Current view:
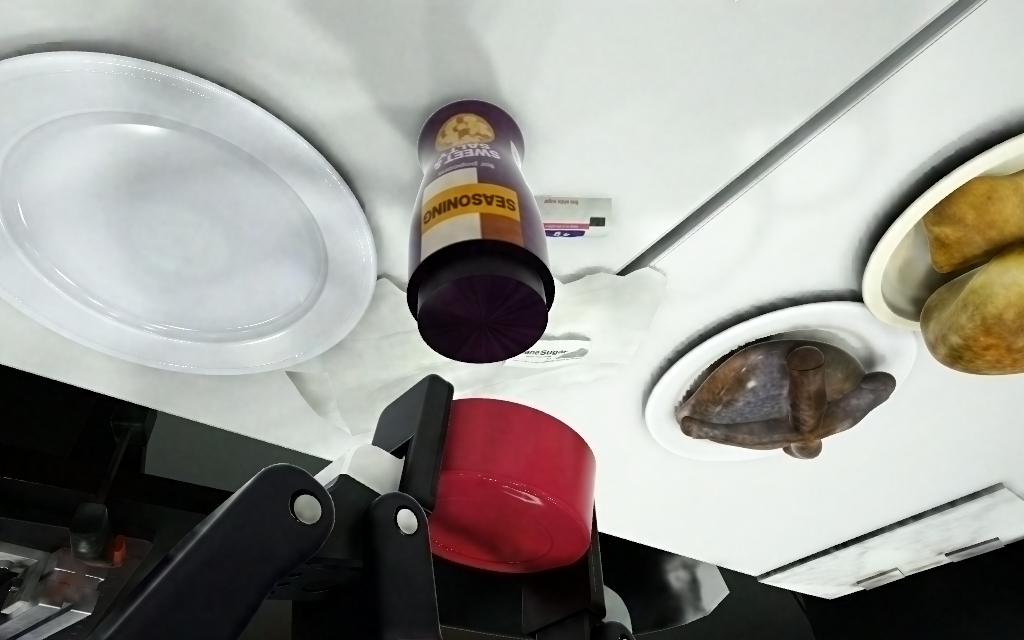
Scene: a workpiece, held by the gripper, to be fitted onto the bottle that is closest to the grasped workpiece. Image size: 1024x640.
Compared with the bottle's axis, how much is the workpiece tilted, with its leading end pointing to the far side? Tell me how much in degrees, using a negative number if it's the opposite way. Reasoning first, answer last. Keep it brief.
If it were straight, the workpiece would be seen about 61° from end-on
It's seen about 59° from end-on
Its tail end leans 61 - 59 = 2° to the near side, so its leading end points to the far side
Answer: 2
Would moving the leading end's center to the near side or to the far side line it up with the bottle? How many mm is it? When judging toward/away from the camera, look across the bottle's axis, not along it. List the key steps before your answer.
Leading end at (500, 456), bottle at (483, 322)
Gap along the axis ≈ 49.8 mm
Pushed straight on, it lands at (489, 317)
Its miss has a component of 5.0 px to the near side
Scale that way ≈ 2.13 px/mm
Offset = 5.0 / 2.13 = 2.3 mm
Answer: Far side, 2.3 mm
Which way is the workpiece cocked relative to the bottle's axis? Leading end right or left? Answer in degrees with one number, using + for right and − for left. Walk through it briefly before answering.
Leading end at (500, 456)
20 mm back along its center line: (484, 530)
If it were straight, that would be at (506, 532)
The difference has a component of 21.2 px left
At about 4.26 px/mm, that's 21.2 / 4.26 = 5.0 mm
Its tail end leans asin(5.0 / 20) = 14° that way, so its leading end points right
Answer: 14
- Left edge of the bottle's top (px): (417, 327)
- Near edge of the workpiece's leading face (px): (497, 398)
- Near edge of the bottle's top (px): (479, 273)
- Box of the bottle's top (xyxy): [418, 274, 547, 363]
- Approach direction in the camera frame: [-0.09, -0.73, 0.68]
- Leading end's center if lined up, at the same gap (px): (493, 461)
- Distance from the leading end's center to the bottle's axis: 3.0 mm
